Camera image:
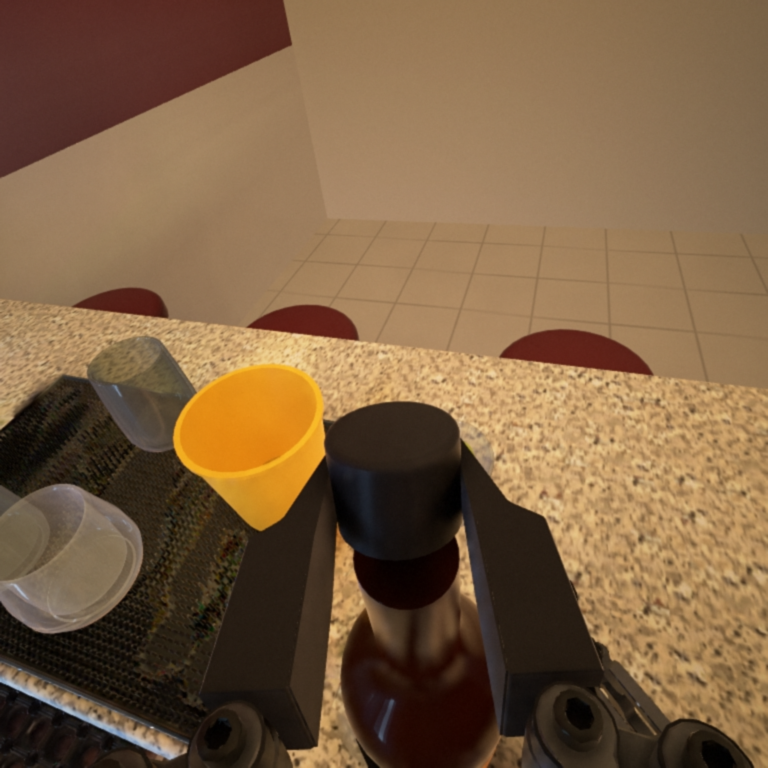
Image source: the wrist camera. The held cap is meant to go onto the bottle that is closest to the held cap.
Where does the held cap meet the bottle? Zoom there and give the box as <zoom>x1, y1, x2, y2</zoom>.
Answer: <zoom>270, 400, 600, 730</zoom>
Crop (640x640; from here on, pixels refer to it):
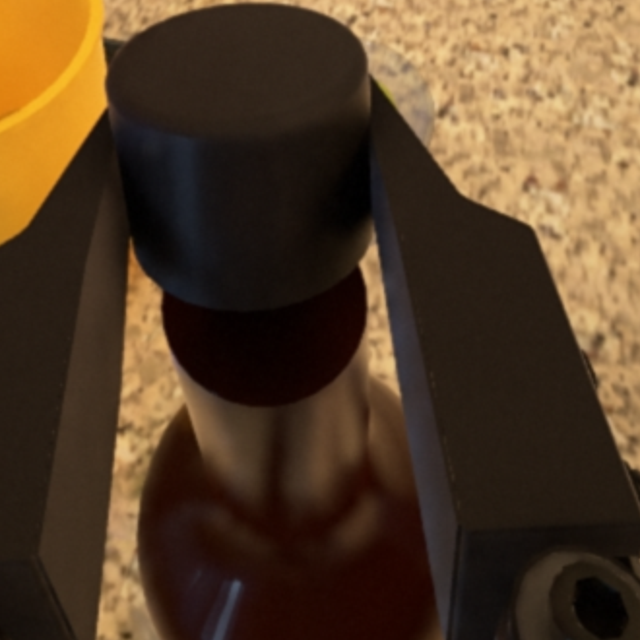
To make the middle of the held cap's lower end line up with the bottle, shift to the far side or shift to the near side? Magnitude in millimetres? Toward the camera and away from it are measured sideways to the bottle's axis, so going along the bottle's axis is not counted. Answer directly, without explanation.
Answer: Near side, 4.1 mm
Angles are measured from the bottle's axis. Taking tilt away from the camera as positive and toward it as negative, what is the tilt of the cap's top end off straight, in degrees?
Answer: +21°
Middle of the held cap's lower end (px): (251, 219)
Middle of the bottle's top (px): (262, 294)
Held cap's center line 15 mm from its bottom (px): (241, 120)
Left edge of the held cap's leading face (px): (131, 235)
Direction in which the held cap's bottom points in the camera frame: [0.10, 0.92, 0.39]
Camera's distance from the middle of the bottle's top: 12.5 cm
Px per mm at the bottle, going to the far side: 7.2
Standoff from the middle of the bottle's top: 12.6 mm
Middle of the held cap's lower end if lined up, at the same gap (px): (255, 249)
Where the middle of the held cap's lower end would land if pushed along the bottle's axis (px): (258, 266)
